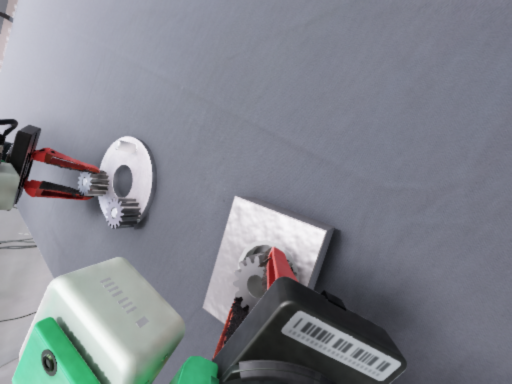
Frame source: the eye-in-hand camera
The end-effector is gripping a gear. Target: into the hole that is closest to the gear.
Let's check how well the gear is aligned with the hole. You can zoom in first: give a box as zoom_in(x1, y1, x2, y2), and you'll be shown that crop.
zoom_in(210, 210, 340, 340)
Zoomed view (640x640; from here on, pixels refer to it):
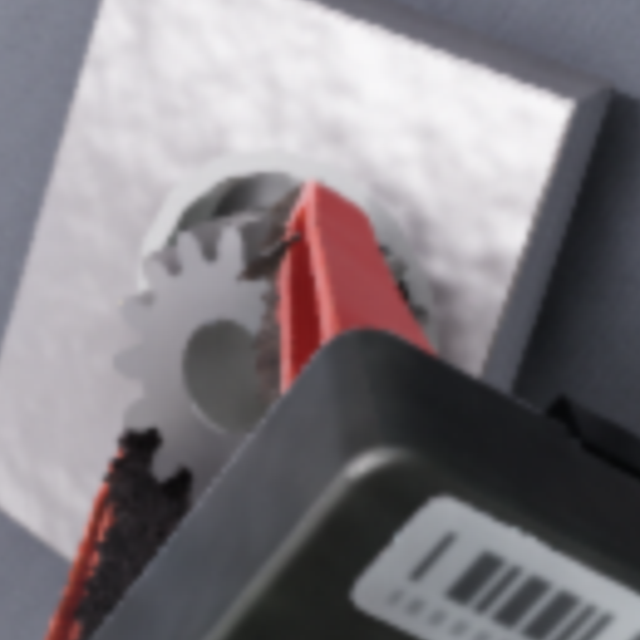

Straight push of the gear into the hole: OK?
No. Tilt the gear's back end 5° right, pivoting on its leading end. Shift the gear 8.0 mm left. Then guide it straight in.
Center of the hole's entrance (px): (276, 317)
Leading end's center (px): (313, 334)
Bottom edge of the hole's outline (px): (277, 465)
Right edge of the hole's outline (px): (415, 339)
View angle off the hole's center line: 30°
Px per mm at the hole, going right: 5.5
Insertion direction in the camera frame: [0.47, 0.05, 0.88]
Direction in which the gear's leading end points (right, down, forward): [0.55, 0.08, 0.83]
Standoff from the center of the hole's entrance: 3.0 mm
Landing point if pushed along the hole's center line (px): (320, 329)
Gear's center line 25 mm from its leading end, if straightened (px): (242, 385)
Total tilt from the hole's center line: 6°
